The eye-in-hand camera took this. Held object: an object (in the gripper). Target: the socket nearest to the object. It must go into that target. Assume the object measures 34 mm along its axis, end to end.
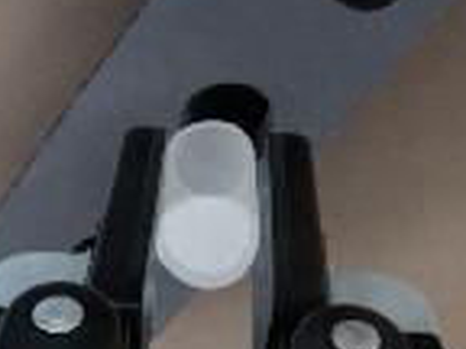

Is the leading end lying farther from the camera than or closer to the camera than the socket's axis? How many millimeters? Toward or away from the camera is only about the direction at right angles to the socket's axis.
4.1 mm farther
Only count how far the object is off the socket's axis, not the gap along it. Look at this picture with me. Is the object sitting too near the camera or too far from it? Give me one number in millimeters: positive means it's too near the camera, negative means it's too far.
-4.1 mm
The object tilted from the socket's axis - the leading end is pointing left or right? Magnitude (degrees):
1 degree left
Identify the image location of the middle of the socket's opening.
(227, 127)
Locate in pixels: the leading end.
(210, 162)
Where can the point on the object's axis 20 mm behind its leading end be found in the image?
(208, 203)
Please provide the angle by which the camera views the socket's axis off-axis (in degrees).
15
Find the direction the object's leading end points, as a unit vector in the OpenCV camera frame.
[0.01, -0.38, 0.93]
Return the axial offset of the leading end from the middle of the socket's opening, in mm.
9.7
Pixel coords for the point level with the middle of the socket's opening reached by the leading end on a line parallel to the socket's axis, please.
(212, 146)
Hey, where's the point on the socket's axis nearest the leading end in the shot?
(227, 141)
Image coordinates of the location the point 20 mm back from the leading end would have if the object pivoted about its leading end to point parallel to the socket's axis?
(205, 202)
